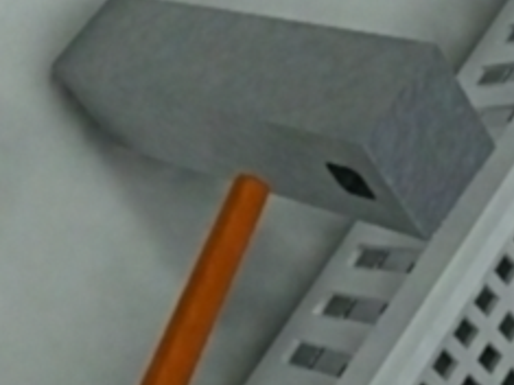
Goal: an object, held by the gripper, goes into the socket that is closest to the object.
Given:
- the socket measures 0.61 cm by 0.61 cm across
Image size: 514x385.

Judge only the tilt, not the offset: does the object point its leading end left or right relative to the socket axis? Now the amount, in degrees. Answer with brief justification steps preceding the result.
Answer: Leading end at [254, 179]
20 mm back along its center line: [187, 331]
If it were straight, that would be at [154, 308]
The difference has a component of 40.1 px right
At about 8.49 px/mm, that's 40.1 / 8.49 = 4.7 mm
Its back end leans asin(4.7 / 20) = 14° that way, so its leading end points left
Final answer: 14 deg left
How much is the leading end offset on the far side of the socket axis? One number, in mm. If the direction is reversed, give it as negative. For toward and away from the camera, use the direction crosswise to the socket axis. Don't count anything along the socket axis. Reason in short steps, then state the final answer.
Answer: Leading end at [254, 179], socket at [350, 181]
Gap along the axis ≈ 6.1 mm
Pushed straight in, it lands at [283, 142]
Its miss has a component of 9.8 px away from the camera
Scale that way ≈ 2.92 px/mm
Offset = 9.8 / 2.92 = 3.4 mm
Final answer: 3.4
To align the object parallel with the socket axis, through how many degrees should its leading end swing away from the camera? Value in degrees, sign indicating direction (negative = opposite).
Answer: 8
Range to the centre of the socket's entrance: 16.0 cm
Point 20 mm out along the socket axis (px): [252, 311]
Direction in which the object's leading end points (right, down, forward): [0.40, -0.91, 0.13]
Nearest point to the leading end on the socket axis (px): [321, 220]
